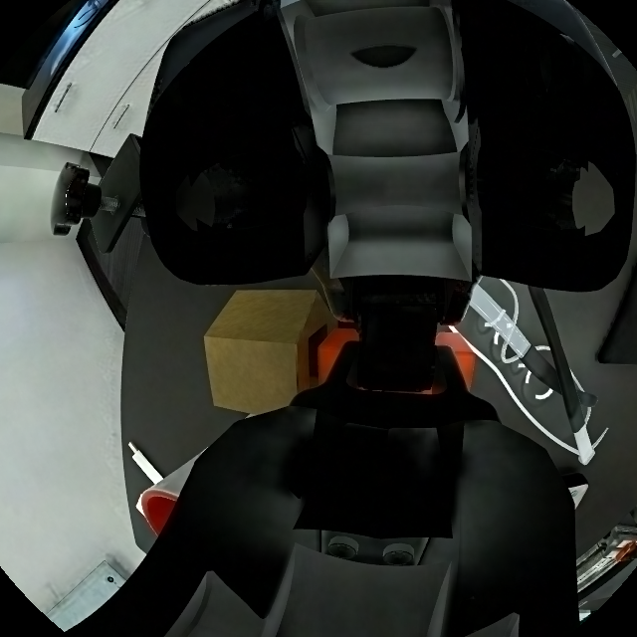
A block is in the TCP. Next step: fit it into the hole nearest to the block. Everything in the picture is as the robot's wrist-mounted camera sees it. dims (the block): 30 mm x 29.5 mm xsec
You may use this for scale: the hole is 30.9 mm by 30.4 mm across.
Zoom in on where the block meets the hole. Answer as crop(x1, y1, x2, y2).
crop(270, 250, 510, 490)
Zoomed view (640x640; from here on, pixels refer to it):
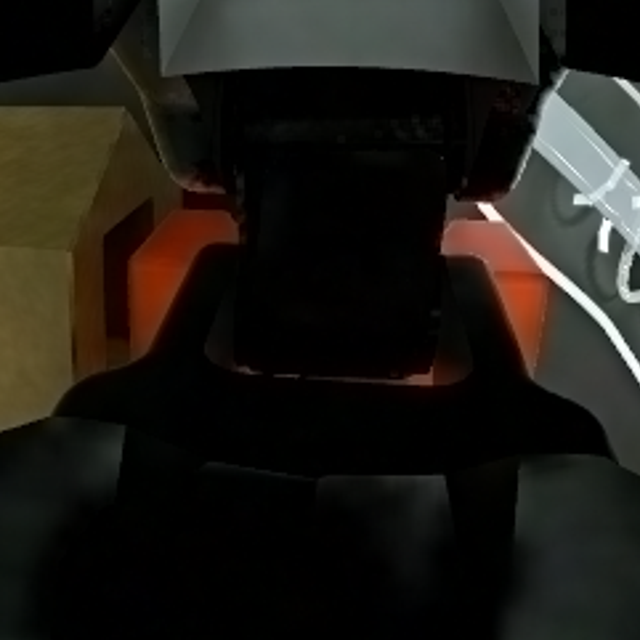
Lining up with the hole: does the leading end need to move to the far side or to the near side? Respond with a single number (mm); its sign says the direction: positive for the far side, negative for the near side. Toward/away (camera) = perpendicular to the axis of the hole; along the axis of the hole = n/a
4.5
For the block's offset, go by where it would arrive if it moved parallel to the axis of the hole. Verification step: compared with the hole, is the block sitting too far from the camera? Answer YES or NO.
NO
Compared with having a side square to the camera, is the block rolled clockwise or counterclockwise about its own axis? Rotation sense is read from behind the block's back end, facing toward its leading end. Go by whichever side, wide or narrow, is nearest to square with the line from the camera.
Counterclockwise
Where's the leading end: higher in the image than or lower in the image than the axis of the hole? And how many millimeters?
2.6 mm lower
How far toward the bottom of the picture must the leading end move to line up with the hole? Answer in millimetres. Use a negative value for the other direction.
-2.6
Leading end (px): [152, 312]
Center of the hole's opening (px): [132, 296]
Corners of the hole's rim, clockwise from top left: [102, 235], [153, 194], [154, 340], [107, 412]
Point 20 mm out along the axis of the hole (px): [244, 304]
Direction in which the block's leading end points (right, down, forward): [-0.96, -0.03, 0.28]
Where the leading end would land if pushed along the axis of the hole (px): [123, 310]
